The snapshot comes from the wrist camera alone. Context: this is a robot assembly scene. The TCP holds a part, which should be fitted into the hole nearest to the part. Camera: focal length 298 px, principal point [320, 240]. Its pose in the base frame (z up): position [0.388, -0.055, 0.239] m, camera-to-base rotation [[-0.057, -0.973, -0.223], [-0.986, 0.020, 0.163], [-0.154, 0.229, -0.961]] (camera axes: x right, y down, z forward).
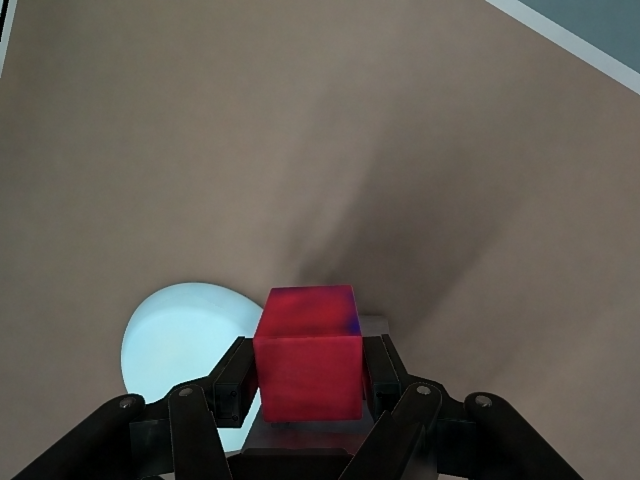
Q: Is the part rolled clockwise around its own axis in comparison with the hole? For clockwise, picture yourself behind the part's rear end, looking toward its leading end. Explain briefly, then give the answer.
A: Across its leading end, its midline runs from [271, 385] to [357, 382]
Matched to the hole, that would run from [272, 380] to [357, 386]
So it's rolled about 7° counterclockwise
=> No

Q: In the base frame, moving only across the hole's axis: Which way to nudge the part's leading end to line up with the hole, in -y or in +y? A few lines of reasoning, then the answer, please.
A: Move right ≈ 7.8 mm, along [0.00, -0.98, -0.20]
Move away from the camera ≈ -0.8 mm, along [0.00, 0.20, -0.98]
y: 7.8 × -0.98 + -0.8 × 0.2 = -7.8 mm
=> -y

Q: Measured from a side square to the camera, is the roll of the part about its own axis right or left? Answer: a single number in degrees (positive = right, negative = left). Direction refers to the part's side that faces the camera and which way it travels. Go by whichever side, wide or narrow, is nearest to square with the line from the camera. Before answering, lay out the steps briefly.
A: Across its leading end, its midline runs from [271, 385] to [357, 382]
Square to the camera, that would run from [271, 387] to [356, 380]
So it's rolled about 4° left
=> -4

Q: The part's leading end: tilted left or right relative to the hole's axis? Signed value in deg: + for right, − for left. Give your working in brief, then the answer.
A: Leading end at [314, 383]
30 mm back along its center line: [311, 339]
If it were straight, that would be at [310, 336]
The difference has a component of 0.4 px right
At about 1.84 px/mm, that's 0.4 / 1.84 = 0.2 mm
Its rear end leans asin(0.2 / 30) = 0° that way
=> 0

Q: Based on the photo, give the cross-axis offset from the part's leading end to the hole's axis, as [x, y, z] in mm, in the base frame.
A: [0.0, -7.8, -0.7]

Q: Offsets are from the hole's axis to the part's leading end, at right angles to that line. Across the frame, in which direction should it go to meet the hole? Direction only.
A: right

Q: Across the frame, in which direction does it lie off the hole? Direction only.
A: left

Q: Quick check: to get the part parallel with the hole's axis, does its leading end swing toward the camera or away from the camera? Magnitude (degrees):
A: 5 deg toward

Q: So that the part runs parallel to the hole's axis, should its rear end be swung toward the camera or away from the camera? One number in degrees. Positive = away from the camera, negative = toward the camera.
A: 5

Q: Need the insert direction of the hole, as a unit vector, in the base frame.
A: [-1.00, 0.00, 0.00]

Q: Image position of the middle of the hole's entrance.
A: [328, 391]

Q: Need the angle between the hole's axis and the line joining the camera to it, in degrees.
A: 50

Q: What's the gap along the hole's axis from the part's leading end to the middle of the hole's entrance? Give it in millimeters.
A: 5.2 mm

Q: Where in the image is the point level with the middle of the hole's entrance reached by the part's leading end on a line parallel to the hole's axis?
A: [314, 391]
